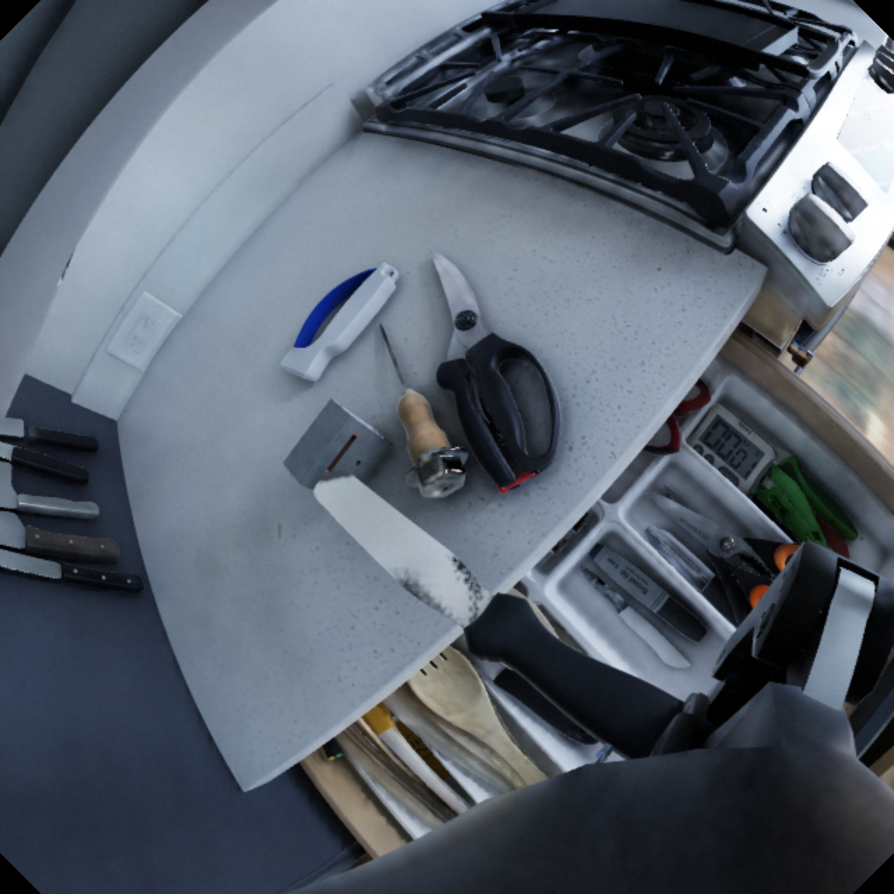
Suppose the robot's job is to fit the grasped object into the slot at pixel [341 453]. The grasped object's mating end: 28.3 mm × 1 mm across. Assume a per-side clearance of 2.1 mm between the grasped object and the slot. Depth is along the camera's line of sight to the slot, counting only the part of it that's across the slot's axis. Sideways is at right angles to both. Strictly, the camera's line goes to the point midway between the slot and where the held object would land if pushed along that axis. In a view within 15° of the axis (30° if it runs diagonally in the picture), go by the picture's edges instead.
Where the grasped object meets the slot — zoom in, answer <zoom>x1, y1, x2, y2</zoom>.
<zoom>220, 370, 460, 610</zoom>
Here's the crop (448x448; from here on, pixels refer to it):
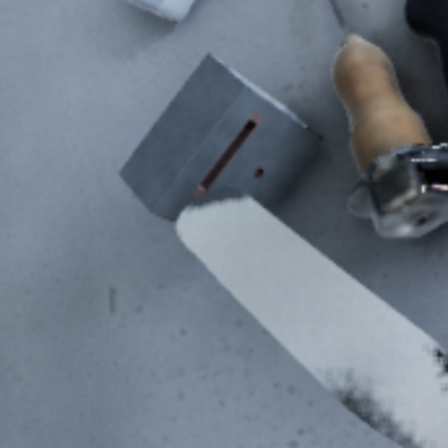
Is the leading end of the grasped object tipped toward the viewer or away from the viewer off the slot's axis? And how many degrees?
away, 13°
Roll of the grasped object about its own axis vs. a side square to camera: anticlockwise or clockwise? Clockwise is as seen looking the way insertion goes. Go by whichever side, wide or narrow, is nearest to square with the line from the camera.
clockwise
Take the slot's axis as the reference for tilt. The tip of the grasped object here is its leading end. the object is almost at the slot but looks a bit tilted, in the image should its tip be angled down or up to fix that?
its tip should be angled up.
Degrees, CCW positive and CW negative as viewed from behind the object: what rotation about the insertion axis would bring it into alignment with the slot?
26°
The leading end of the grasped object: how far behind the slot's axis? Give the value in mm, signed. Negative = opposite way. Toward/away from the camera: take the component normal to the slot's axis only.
-3.9
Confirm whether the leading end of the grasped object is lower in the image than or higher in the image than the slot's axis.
lower
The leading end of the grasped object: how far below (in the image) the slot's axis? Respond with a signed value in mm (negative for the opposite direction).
19.9
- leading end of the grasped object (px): (195, 200)
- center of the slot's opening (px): (227, 156)
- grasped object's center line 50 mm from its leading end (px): (268, 266)
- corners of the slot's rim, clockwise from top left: (249, 119), (257, 124), (205, 191), (197, 188)
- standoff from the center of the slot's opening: 7.6 mm
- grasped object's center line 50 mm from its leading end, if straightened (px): (278, 287)
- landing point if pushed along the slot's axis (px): (184, 188)
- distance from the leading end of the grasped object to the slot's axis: 20.3 mm
